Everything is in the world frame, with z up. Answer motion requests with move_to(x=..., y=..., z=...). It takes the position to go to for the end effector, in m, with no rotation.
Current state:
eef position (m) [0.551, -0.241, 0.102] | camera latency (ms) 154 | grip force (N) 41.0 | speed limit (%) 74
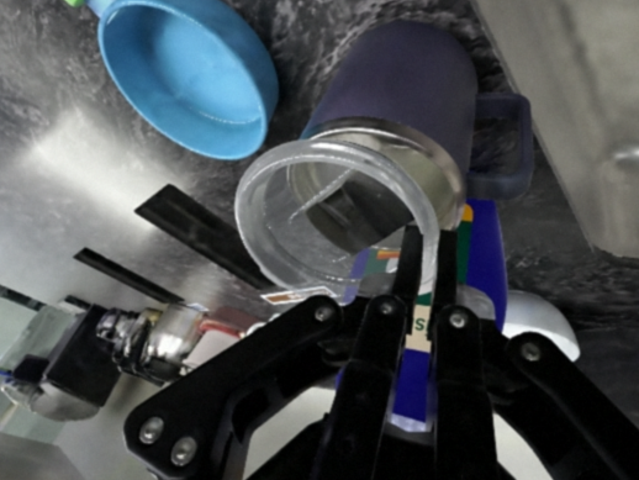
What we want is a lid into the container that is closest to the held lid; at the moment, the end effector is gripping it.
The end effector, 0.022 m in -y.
move_to(x=0.551, y=-0.263, z=0.102)
